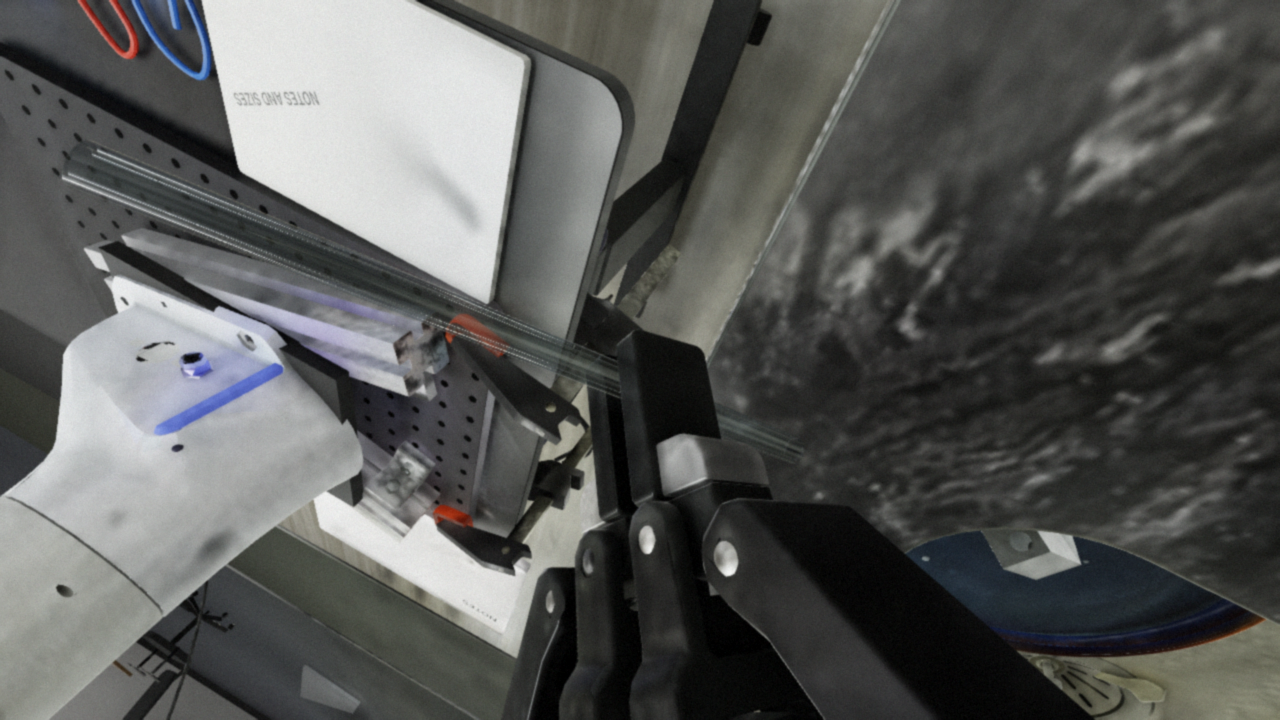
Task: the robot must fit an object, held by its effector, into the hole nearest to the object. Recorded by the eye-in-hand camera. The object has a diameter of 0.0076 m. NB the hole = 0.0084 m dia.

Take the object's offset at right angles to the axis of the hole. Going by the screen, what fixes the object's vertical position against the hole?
Bring it higher

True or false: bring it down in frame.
False

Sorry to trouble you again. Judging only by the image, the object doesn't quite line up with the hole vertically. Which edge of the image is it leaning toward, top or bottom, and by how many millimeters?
Bottom, 0.8 mm

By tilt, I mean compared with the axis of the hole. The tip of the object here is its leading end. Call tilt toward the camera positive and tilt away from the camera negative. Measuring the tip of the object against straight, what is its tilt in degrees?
+7°

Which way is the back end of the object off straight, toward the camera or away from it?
Away from the camera, by 7°.
